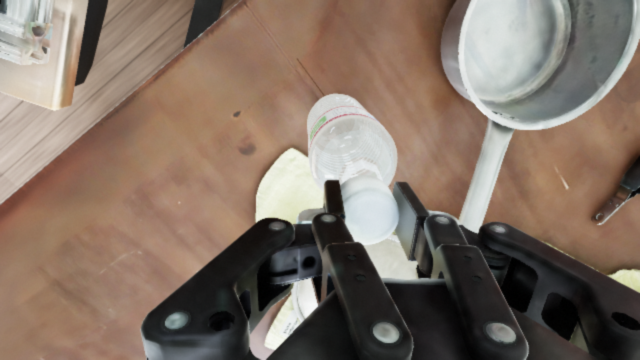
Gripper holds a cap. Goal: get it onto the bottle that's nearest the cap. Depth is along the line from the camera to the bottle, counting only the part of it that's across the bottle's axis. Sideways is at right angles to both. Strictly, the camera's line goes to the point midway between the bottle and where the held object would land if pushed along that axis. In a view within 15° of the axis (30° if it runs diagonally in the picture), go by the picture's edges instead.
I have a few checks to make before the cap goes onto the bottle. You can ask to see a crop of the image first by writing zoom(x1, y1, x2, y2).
zoom(280, 100, 420, 240)
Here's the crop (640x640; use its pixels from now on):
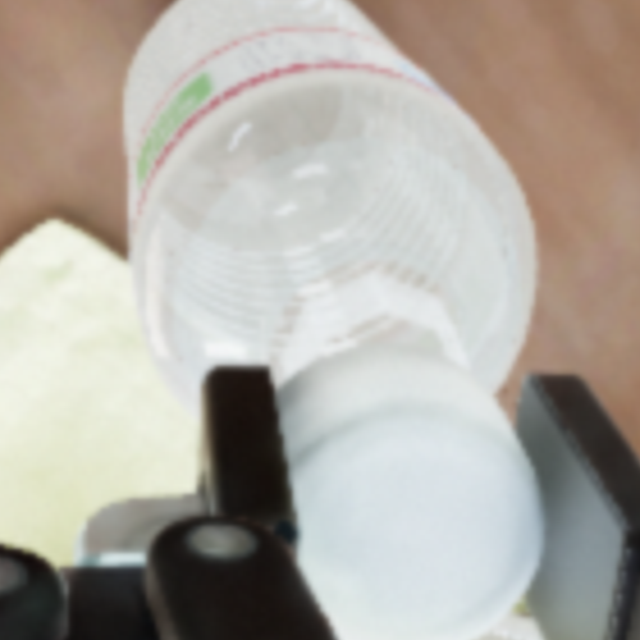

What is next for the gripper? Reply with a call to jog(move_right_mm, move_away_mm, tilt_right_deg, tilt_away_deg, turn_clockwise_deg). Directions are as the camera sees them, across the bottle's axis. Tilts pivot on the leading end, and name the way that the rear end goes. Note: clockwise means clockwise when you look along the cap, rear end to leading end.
jog(4.5, 7.7, 0, 0, 0)
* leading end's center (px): (376, 470)
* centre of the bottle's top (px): (385, 390)
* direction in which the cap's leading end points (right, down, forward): [-0.04, -0.36, 0.93]
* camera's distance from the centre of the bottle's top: 21.4 cm
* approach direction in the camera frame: [-0.05, -0.36, 0.93]
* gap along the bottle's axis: 36 mm
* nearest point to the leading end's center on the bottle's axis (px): (439, 512)
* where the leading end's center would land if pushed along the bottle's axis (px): (332, 353)
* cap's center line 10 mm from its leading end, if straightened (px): (392, 510)
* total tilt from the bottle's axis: 0 degrees
